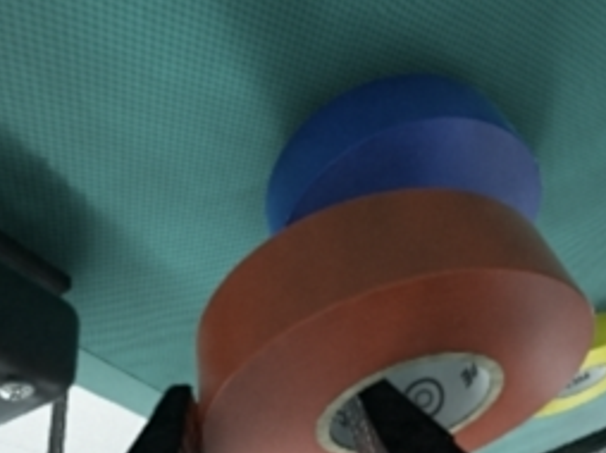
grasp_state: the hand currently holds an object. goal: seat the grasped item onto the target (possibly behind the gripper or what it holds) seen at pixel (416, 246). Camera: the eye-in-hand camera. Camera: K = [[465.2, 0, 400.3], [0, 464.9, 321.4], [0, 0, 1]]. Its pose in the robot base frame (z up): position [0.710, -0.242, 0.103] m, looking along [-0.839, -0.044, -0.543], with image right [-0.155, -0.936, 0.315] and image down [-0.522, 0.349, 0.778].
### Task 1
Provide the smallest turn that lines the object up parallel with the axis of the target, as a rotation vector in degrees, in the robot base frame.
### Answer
[1, -3, 0]
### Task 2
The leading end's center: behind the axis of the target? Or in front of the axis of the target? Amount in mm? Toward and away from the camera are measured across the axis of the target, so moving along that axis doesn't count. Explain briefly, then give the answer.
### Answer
Leading end at (385, 335), target at (416, 246)
Gap along the axis ≈ 28.7 mm
Pushed straight on, it lands at (351, 243)
Its miss has a component of 28.5 px toward the viewer
Scale that way ≈ 2.64 px/mm
Offset = 28.5 / 2.64 = 10.8 mm
Final answer: 10.8 mm in front
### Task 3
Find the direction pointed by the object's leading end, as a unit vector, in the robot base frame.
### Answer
[-0.05, -0.02, -1.00]
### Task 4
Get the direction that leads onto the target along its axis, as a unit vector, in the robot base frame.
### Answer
[0.00, 0.00, -1.00]
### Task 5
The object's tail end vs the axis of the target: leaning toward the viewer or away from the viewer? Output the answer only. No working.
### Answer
toward
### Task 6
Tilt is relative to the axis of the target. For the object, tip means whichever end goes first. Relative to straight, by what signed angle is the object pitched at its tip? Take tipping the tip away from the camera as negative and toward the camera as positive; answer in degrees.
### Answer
-3°
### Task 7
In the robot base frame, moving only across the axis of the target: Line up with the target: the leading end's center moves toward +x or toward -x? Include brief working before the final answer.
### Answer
Move to the right ≈ 15.0 mm, along [0.09, -1.00, 0.00]
Move away from the viewer ≈ 10.8 mm, along [-1.00, -0.09, 0.00]
x: 15.0 × 0.09 + 10.8 × -1.0 = -9.5 mm
Final answer: -x
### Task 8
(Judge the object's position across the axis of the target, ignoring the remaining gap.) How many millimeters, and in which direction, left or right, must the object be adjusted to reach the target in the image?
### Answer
15.0 mm, right
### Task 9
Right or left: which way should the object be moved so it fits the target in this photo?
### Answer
right
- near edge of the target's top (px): (377, 132)
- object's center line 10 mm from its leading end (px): (399, 373)
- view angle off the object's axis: 55°
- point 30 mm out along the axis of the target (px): (459, 335)
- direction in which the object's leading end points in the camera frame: [-0.29, -0.76, 0.58]
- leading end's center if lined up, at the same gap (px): (457, 331)
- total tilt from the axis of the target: 3°
